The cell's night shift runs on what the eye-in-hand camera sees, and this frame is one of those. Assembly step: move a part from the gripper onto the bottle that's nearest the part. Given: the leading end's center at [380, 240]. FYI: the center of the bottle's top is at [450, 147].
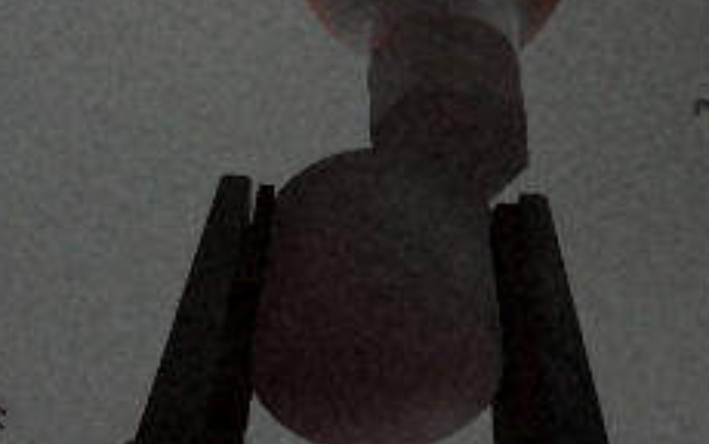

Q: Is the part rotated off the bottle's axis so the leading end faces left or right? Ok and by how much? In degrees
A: 0 degrees

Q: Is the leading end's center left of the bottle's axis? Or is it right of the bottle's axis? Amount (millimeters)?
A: 10.3 mm left

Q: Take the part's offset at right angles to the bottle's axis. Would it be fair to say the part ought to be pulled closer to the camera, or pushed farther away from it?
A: pulled

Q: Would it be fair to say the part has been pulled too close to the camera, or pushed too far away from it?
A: pushed

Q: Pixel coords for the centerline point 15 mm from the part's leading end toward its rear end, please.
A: [378, 326]

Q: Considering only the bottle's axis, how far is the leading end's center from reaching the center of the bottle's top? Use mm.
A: 13.7 mm

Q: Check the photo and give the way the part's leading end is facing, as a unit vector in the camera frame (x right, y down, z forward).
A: [-0.05, -0.48, 0.87]

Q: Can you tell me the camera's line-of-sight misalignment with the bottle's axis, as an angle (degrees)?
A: 38

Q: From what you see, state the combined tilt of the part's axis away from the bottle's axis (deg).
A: 0
